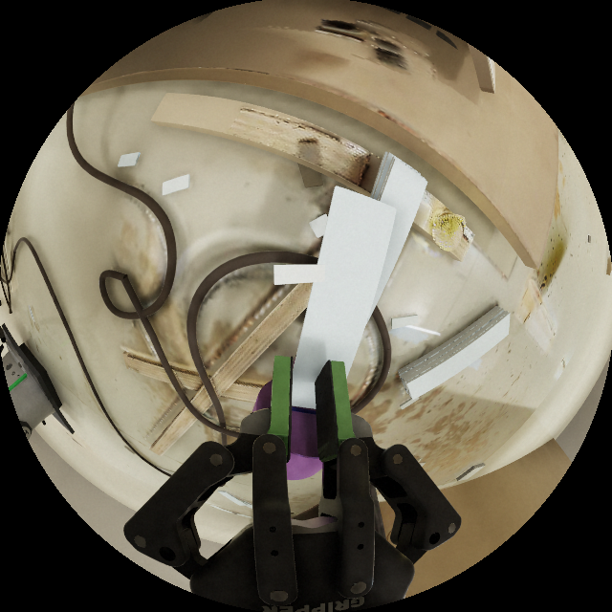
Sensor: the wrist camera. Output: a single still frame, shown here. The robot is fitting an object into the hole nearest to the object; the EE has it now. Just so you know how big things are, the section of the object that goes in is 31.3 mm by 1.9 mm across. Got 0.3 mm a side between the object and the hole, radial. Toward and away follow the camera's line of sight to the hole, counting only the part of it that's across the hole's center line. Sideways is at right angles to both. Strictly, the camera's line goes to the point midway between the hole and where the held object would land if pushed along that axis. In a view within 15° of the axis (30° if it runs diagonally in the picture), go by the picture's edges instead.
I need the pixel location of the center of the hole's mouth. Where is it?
(308,411)
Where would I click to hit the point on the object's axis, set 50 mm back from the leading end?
(330,335)
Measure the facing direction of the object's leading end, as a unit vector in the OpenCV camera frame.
[-0.21, 0.95, 0.22]
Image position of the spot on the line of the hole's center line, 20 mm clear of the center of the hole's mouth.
(320,391)
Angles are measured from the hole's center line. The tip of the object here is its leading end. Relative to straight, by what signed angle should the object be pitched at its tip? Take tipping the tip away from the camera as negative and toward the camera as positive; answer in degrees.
-6°
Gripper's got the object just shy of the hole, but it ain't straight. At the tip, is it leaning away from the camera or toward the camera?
Toward
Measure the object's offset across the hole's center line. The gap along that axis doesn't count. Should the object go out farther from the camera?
No
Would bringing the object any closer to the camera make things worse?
No
